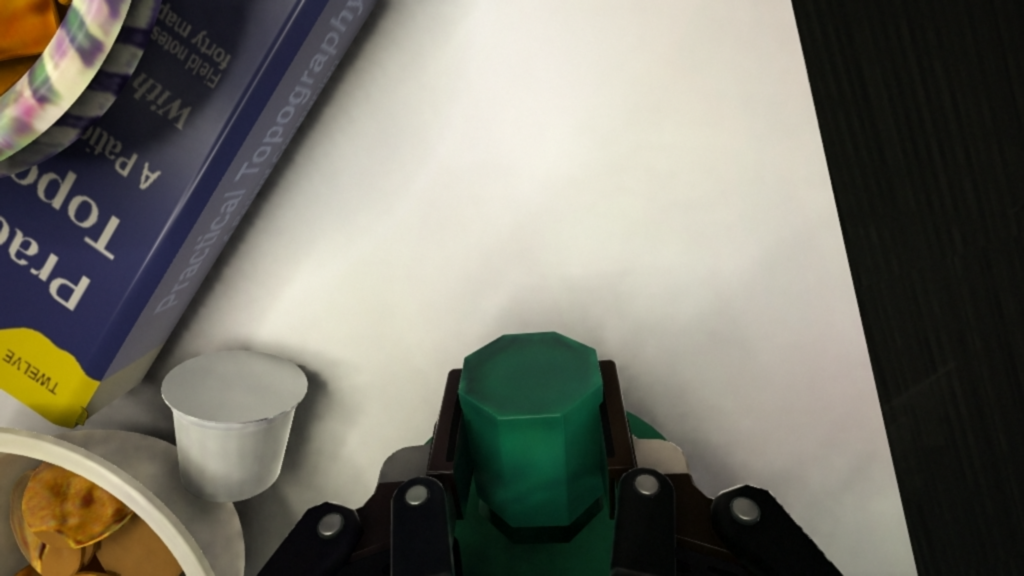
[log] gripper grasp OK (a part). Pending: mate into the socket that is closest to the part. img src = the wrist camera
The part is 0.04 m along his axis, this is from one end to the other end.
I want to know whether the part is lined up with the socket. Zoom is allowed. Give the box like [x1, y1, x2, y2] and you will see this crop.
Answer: [350, 206, 720, 576]
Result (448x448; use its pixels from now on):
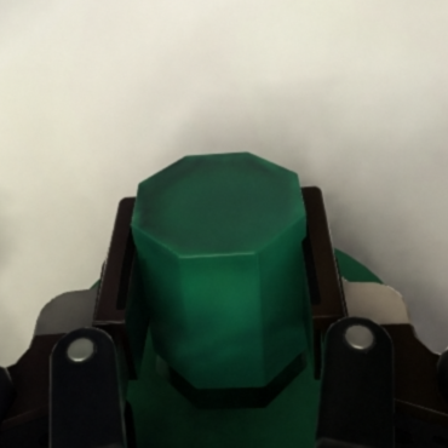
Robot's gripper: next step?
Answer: Shift the part 0.0030 m farther from the camera. Then slide it straight in.
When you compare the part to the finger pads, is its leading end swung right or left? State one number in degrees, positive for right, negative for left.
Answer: 1
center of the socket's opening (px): (229, 343)
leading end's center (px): (229, 325)
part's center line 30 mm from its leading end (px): (219, 230)
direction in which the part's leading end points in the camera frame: [0.10, 0.89, 0.45]
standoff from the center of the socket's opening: 0.0097 m
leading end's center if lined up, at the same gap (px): (226, 316)
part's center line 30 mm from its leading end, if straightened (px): (218, 231)
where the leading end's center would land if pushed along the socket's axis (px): (232, 352)
